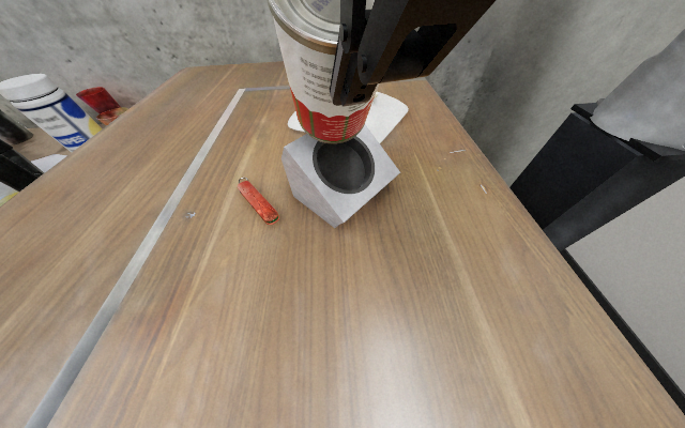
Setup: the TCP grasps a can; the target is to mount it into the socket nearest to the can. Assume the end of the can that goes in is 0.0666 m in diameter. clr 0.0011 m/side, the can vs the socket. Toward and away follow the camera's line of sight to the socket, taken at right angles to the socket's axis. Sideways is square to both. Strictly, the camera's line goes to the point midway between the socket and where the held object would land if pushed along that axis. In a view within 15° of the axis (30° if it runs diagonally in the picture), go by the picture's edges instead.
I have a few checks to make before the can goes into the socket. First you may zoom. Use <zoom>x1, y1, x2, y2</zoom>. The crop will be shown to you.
<zoom>190, 0, 470, 280</zoom>
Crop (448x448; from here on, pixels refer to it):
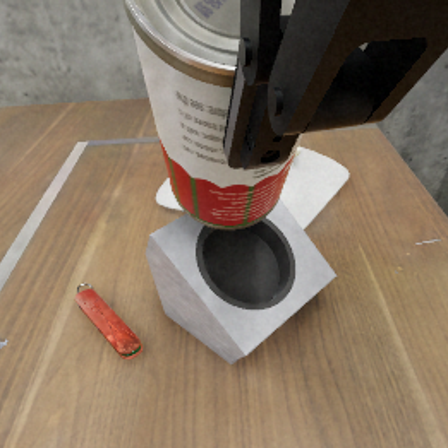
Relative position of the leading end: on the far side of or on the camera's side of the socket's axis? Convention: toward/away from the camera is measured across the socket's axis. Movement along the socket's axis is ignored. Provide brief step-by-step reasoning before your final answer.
Leading end at (227, 176), socket at (248, 258)
Gap along the axis ≈ 43.0 mm
Pushed straight in, it lands at (206, 215)
Its miss has a component of 8.2 px away from the camera
Scale that way ≈ 1.18 px/mm
Offset = 8.2 / 1.18 = 6.9 mm
Answer: far side
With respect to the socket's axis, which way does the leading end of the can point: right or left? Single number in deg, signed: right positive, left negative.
11
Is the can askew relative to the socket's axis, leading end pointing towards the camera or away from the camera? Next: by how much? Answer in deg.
15 deg away
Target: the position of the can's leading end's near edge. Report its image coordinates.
(197, 222)
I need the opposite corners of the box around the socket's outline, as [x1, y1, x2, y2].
[202, 215, 290, 303]
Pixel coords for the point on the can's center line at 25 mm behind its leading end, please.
(228, 147)
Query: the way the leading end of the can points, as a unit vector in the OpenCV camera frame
[-0.08, 0.08, 0.99]
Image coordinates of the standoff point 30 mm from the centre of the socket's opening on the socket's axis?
(267, 239)
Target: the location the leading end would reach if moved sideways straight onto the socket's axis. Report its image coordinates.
(276, 229)
